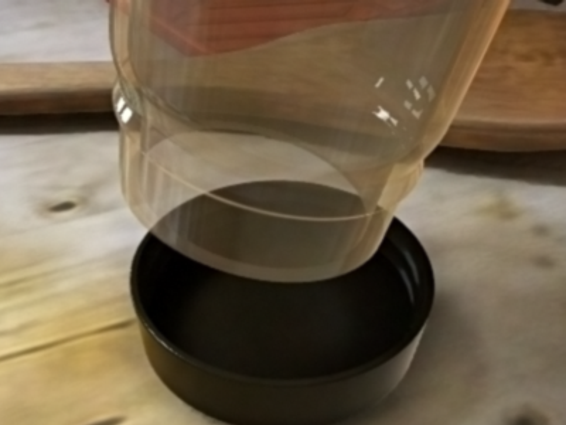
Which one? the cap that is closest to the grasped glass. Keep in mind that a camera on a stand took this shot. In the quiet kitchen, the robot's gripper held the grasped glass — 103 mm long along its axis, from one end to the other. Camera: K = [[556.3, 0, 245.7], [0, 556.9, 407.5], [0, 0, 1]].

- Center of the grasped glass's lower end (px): [256, 191]
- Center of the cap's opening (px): [281, 266]
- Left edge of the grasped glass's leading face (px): [120, 162]
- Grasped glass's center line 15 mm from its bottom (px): [278, 99]
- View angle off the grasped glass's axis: 59 degrees
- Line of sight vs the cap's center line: 50 degrees
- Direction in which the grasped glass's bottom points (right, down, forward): [-0.20, 0.59, 0.78]
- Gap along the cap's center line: 6.1 mm
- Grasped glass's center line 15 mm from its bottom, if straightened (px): [256, 98]
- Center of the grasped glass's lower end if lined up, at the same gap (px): [282, 235]
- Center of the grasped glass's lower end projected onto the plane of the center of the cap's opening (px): [255, 223]
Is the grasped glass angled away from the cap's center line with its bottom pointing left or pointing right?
Left
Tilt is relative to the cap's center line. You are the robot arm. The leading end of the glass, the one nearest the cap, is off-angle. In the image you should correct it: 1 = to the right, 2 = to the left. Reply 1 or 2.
1
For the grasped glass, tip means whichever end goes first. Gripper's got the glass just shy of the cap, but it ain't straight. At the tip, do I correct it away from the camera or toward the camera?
Away
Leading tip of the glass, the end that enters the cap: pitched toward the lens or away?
Toward the lens
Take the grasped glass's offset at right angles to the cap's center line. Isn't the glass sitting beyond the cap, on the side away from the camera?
Yes
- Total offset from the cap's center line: 12.2 mm
